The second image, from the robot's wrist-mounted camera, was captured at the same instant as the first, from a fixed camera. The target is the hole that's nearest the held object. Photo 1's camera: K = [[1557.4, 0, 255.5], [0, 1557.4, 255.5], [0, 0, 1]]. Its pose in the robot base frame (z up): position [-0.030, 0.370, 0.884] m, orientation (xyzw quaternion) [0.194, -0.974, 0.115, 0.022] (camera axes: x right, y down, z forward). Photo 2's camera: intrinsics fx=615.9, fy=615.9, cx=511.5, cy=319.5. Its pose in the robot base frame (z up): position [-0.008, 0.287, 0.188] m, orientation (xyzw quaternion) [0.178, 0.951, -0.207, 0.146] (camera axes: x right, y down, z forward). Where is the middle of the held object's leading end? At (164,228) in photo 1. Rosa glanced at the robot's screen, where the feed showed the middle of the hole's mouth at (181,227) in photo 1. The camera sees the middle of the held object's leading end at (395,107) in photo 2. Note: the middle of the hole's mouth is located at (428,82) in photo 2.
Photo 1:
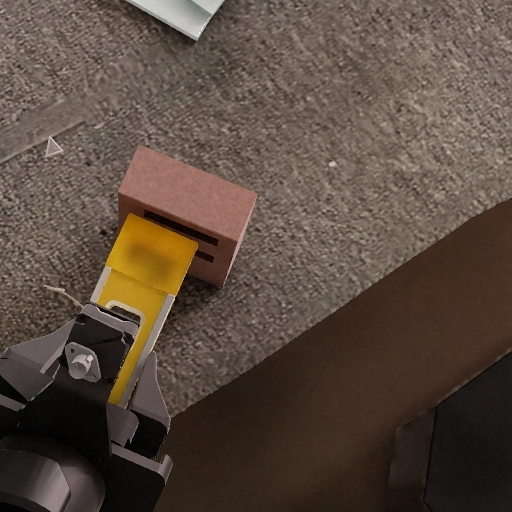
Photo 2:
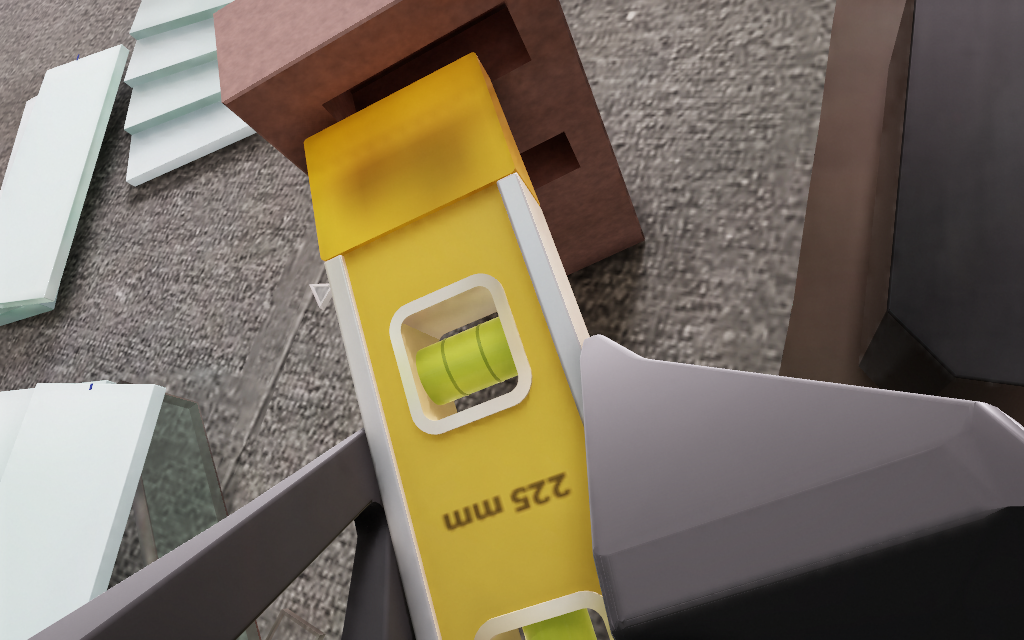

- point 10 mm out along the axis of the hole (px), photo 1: (173,245)
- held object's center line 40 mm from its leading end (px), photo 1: (132,299)
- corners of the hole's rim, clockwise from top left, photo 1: (144,208), (218,239), (217,246), (143,216)
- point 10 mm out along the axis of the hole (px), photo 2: (439,116)
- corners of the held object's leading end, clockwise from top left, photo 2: (302,139), (474,49), (488,74), (325,157)
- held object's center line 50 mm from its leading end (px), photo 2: (465,331)
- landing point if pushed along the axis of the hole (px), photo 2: (391,92)
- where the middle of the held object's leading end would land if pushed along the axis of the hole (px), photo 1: (167,221)
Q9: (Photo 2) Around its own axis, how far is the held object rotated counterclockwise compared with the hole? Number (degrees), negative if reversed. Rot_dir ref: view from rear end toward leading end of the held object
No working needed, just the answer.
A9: -1
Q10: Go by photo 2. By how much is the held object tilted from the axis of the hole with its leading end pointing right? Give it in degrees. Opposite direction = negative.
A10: -1
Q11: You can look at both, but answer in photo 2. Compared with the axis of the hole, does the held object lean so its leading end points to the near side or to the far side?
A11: near side
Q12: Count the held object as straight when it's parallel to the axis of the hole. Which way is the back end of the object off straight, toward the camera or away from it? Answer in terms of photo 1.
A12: Away from the camera, by 9°.
